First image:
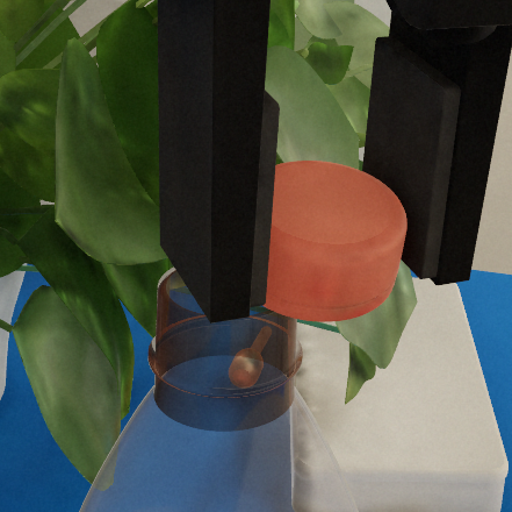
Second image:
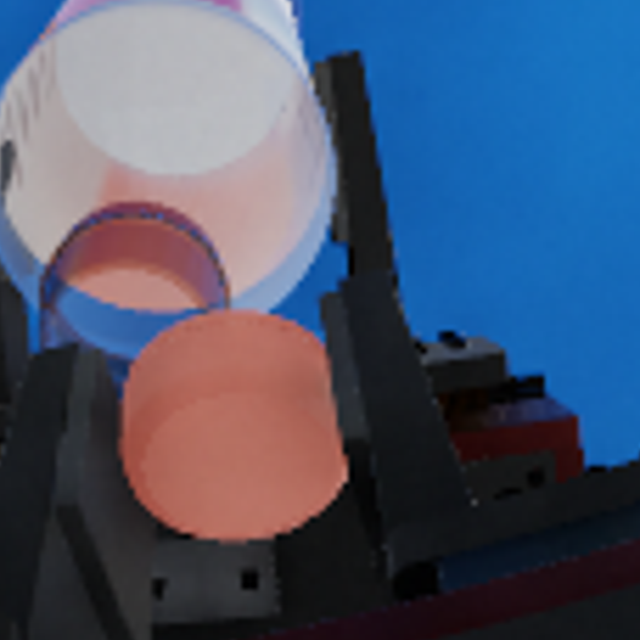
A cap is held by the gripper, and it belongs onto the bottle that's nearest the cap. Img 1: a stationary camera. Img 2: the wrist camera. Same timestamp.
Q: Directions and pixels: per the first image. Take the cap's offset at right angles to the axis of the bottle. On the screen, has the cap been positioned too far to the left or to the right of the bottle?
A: It has been positioned too far to the right.

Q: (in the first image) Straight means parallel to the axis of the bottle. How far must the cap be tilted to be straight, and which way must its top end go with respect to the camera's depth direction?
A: 10 degrees, top end away from the camera

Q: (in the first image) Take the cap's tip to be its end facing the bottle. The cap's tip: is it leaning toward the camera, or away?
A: away

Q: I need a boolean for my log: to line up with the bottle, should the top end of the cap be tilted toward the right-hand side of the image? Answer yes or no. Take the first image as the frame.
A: no

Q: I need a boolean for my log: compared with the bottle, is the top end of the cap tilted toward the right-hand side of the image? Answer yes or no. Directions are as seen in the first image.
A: yes

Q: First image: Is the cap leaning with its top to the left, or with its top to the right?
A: Top to the right

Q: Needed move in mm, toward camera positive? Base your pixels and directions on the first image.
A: -2.9 mm

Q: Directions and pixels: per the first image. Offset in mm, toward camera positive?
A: 2.9 mm
